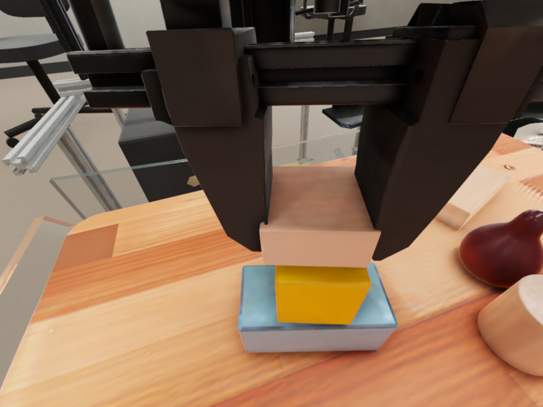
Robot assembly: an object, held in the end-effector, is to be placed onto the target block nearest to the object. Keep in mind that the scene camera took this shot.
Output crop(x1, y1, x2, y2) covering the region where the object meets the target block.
crop(170, 120, 410, 360)
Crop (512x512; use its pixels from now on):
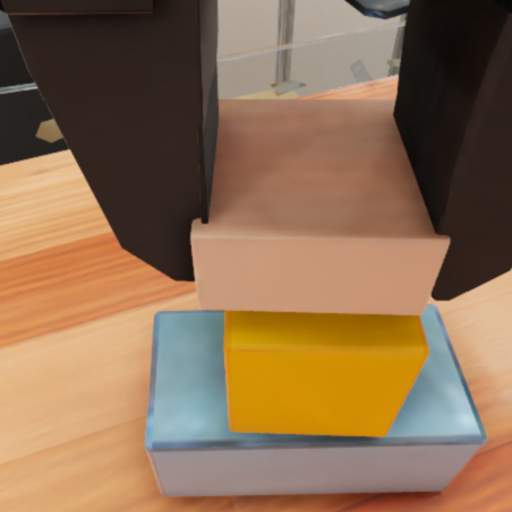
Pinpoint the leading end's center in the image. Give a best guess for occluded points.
[301, 232]
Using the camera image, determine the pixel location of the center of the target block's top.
[316, 264]
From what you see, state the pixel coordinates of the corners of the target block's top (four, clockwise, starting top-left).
[228, 196], [389, 198], [433, 354], [221, 349]
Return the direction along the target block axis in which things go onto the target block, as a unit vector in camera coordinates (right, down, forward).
[0.04, 0.73, 0.68]
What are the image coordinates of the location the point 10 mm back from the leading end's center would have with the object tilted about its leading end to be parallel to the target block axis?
[307, 184]
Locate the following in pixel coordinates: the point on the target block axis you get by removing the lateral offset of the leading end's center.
[319, 243]
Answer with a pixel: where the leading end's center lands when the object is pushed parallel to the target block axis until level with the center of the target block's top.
[299, 253]
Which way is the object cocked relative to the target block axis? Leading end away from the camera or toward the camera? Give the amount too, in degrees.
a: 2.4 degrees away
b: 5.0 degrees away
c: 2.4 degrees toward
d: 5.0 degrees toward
c
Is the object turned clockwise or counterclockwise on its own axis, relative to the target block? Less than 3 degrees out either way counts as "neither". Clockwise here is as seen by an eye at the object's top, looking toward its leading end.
neither
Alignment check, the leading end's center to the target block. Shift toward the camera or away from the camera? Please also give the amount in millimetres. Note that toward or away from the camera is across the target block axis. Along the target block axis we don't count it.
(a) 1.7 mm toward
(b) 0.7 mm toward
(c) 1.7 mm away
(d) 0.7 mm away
a
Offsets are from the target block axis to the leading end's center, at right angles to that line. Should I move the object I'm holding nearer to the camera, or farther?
I should move it nearer.
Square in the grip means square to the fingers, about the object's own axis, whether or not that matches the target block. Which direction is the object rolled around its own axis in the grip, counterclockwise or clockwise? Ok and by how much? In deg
0.0 degrees
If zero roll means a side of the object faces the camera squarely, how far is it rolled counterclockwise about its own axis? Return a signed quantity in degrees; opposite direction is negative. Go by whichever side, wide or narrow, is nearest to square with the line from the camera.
7.9
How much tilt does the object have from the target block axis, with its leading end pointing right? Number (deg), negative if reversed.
0.5
